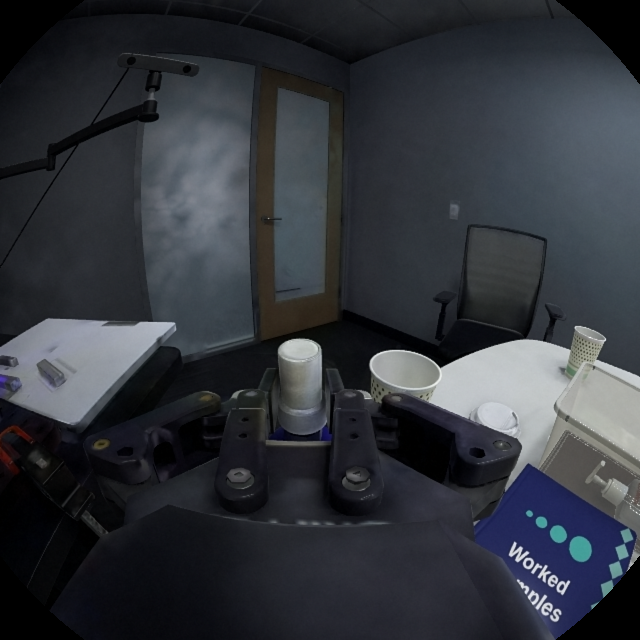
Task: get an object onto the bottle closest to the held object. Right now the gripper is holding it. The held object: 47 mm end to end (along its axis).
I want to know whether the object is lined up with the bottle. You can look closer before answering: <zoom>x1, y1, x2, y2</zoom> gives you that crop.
<zoom>220, 310, 360, 450</zoom>
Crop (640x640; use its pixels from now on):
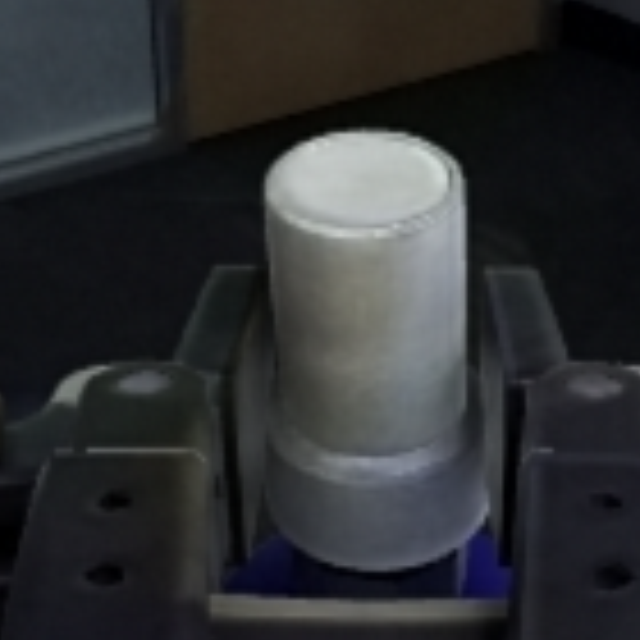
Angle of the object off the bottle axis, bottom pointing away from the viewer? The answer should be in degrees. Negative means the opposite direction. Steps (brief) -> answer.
If it were straight, the object would be seen about 49° from end-on
It's seen about 44° from end-on
Its top leans 49 - 44 = 5° toward the viewer, so its bottom points away from the viewer
Answer: 5
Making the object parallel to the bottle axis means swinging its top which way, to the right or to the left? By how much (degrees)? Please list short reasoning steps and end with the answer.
Bottom at (379, 488)
30 mm back along its center line: (370, 304)
If it were straight, that would be at (376, 290)
The difference has a component of 6.3 px to the left
At about 8.76 px/mm, that's 6.3 / 8.76 = 0.7 mm
Its top leans asin(0.7 / 30) = 1° that way, so its bottom points to the right
Answer: 1 degree right
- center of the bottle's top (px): (380, 521)
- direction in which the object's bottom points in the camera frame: [0.00, 0.90, 0.43]
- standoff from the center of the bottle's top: 5.6 mm
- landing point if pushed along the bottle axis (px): (379, 520)
